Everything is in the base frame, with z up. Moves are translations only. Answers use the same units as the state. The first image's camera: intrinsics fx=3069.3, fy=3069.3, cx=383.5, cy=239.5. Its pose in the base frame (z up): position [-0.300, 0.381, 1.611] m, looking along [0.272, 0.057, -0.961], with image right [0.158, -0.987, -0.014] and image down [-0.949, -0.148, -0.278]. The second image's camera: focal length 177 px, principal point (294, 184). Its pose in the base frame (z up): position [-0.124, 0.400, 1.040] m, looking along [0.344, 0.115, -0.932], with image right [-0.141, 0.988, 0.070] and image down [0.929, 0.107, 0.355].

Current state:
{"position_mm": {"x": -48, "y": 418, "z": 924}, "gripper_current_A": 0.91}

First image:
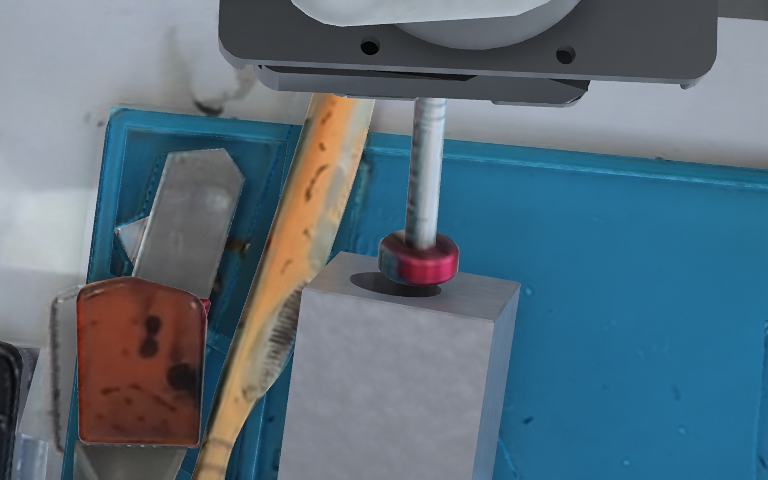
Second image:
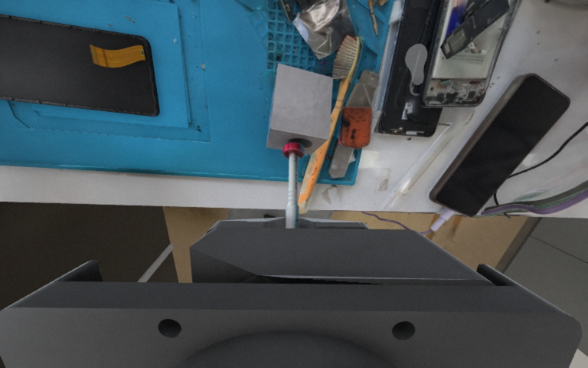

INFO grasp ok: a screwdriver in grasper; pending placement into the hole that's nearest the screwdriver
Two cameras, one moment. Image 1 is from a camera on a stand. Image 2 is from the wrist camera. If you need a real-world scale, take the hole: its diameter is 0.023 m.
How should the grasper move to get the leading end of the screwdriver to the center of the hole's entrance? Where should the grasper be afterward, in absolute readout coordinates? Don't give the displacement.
{"x": -52, "y": 423, "z": 924}

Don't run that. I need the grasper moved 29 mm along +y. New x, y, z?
{"x": -48, "y": 447, "z": 924}
